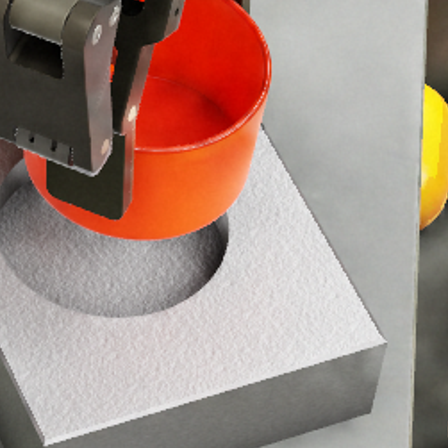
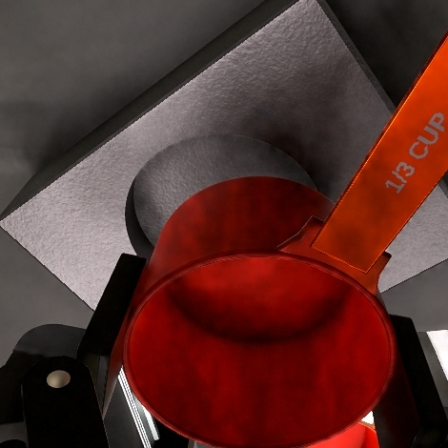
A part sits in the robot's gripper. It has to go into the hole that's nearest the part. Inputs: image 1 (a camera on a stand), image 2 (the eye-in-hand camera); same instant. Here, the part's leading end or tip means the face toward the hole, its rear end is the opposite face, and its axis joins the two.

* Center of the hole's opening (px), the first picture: (111, 222)
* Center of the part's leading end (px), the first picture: (136, 157)
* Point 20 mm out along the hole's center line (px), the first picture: (116, 175)
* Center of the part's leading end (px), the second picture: (258, 262)
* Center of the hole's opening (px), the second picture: (224, 225)
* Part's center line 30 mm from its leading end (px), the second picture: (258, 335)
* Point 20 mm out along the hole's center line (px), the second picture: (219, 262)
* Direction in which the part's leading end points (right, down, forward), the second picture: [0.01, -0.46, 0.89]
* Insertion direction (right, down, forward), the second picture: [0.03, -0.46, 0.89]
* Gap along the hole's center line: 16 mm
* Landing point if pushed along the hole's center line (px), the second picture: (259, 233)
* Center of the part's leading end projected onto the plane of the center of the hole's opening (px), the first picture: (131, 194)
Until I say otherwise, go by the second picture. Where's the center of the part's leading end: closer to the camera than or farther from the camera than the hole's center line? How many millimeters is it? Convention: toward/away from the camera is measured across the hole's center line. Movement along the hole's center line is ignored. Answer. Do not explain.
Farther, 2 mm
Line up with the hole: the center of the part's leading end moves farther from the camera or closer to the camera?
Closer
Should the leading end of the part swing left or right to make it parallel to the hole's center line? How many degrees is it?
Right, 1°
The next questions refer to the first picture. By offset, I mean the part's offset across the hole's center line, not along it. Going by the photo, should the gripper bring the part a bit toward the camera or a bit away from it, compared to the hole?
A bit toward the camera, 11 mm.
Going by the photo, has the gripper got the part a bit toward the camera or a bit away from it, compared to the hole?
A bit away from the camera, 11 mm.
